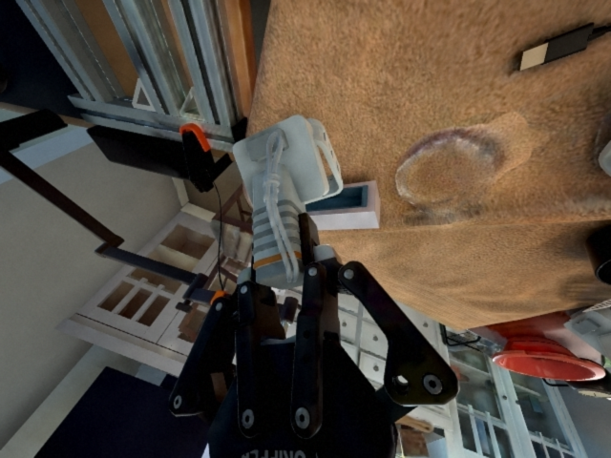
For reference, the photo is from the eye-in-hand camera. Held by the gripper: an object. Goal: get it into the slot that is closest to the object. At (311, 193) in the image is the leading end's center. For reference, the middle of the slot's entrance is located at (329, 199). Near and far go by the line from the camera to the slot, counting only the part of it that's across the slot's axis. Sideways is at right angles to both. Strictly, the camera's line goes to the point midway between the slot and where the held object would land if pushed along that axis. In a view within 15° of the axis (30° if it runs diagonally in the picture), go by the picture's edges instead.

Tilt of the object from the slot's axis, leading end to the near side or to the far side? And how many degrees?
Far side, 5 degrees
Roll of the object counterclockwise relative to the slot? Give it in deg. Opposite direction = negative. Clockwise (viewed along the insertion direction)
13
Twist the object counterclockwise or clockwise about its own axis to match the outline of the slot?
Clockwise
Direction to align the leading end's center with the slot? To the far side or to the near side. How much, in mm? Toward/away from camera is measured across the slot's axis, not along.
Far side, 1.0 mm
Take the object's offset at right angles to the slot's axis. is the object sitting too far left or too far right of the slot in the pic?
too far left
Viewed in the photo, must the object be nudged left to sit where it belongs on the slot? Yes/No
No
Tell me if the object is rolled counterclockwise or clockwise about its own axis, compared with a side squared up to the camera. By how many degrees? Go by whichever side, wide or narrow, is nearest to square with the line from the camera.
Clockwise, 23 degrees
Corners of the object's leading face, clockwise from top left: (286, 192), (336, 175), (339, 194), (287, 210)
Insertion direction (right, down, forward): [0.41, 0.47, 0.78]
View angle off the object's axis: 41 degrees
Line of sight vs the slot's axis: 41 degrees
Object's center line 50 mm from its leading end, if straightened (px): (290, 160)
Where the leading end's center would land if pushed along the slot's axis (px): (319, 206)
